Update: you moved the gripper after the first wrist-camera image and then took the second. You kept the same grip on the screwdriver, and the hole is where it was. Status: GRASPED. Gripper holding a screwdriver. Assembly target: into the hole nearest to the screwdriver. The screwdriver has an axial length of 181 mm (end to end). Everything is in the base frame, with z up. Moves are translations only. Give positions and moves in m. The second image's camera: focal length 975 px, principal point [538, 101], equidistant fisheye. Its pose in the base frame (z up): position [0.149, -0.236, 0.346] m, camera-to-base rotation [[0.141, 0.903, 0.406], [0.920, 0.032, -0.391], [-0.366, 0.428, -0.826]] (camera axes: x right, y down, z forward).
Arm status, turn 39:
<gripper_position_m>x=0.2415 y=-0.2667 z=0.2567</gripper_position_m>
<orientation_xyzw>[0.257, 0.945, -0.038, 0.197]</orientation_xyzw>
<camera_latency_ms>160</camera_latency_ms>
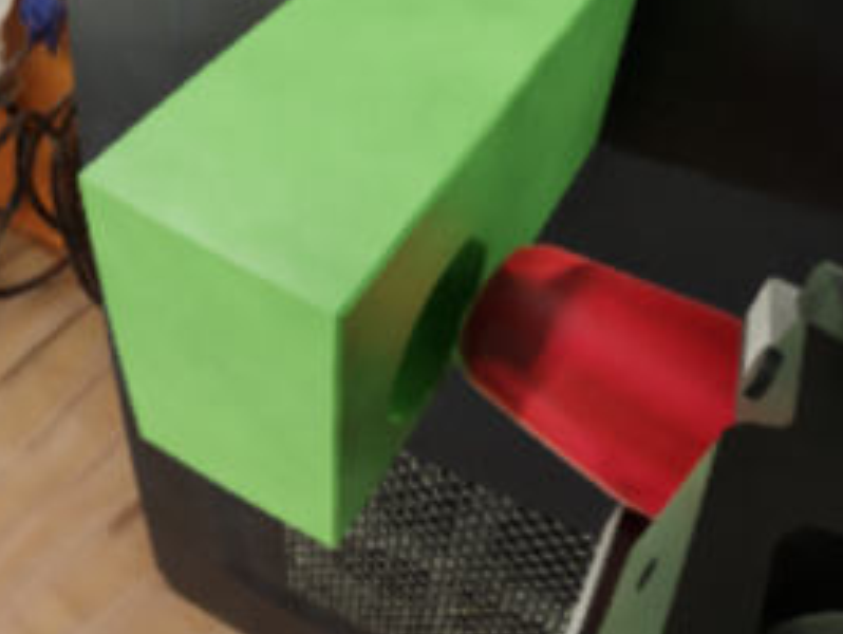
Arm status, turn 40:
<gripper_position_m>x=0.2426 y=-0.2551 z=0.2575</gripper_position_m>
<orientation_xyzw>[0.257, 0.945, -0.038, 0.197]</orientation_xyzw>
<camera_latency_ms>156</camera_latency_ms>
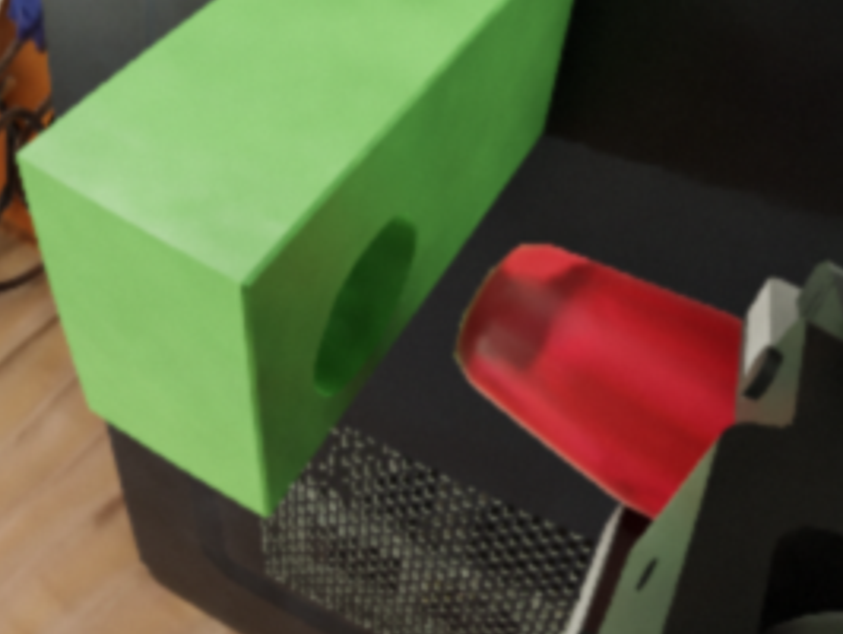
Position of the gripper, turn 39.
x=0.2415 y=-0.2667 z=0.2567
